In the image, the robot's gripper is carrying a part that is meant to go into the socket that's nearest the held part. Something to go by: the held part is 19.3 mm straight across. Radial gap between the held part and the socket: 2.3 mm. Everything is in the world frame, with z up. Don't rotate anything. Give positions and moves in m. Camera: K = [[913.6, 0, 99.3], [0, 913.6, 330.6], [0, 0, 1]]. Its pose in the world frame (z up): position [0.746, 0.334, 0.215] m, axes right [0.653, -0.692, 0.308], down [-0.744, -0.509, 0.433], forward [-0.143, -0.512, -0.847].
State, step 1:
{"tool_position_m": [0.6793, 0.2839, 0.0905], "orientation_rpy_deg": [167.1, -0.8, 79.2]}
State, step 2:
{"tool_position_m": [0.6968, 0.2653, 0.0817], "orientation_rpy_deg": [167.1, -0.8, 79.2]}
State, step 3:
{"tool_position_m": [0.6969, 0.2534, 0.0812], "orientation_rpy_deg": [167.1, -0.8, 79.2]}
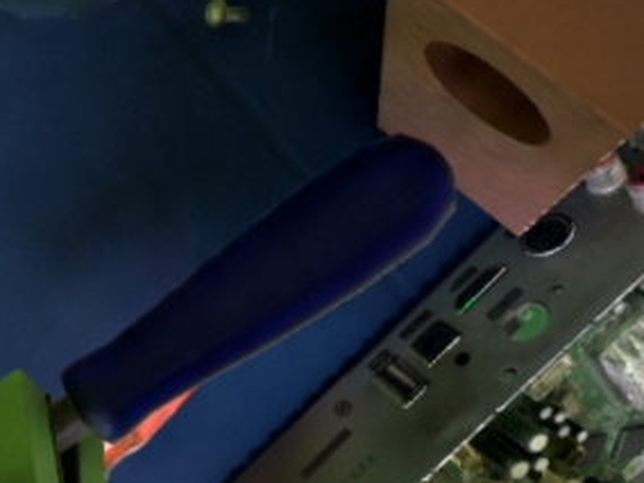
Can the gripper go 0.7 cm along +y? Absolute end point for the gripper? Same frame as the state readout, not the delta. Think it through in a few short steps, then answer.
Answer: Now at [0.6969, 0.2534, 0.0812]
Move by [0.0000, 0.0070, 0.0000]
x: 0.6969 + 0.0000 = 0.6969
y: 0.2534 + 0.0070 = 0.2604
z: 0.0812 + 0.0000 = 0.0812
Answer: [0.6969, 0.2604, 0.0812]
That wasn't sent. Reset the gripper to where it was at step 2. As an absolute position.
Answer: [0.6968, 0.2653, 0.0817]
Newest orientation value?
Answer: [167.1, -0.8, 79.2]
